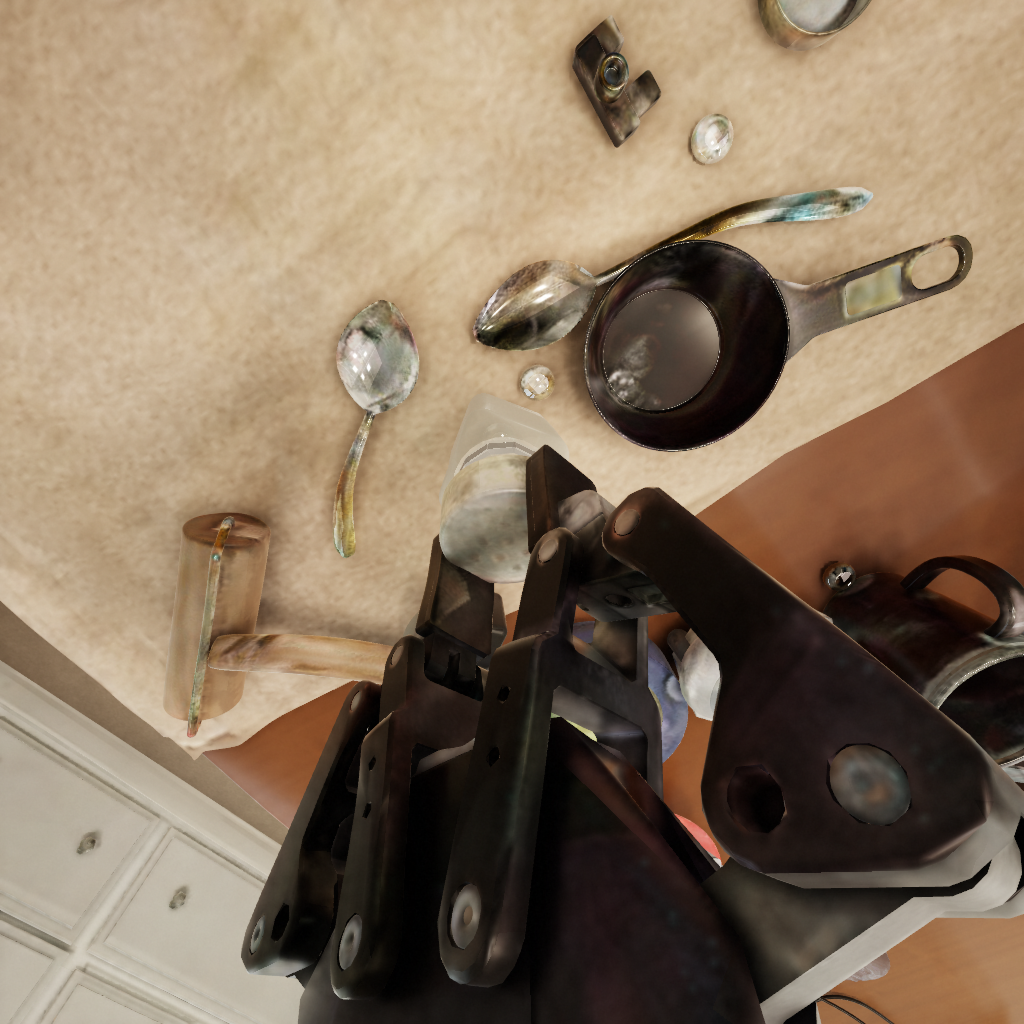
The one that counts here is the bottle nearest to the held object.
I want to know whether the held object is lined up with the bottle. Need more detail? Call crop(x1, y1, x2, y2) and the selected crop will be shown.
crop(380, 370, 620, 610)
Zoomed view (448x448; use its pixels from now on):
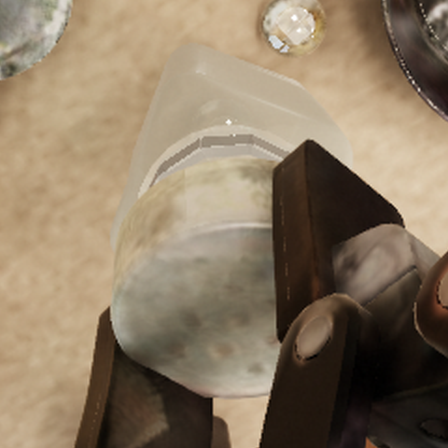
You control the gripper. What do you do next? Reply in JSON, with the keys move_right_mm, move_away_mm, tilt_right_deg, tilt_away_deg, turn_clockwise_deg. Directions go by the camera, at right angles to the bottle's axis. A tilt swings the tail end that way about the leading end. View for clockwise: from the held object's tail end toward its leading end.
{"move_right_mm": -0.3, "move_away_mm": 1.5, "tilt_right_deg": 0, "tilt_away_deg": -26, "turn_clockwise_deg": 0}
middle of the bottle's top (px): (233, 239)
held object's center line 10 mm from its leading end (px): (239, 294)
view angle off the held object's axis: 44°
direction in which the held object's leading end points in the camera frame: [-0.06, -0.71, 0.70]
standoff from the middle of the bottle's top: 11.5 mm
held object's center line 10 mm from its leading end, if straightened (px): (238, 271)
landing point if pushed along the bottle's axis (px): (234, 230)
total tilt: 26°
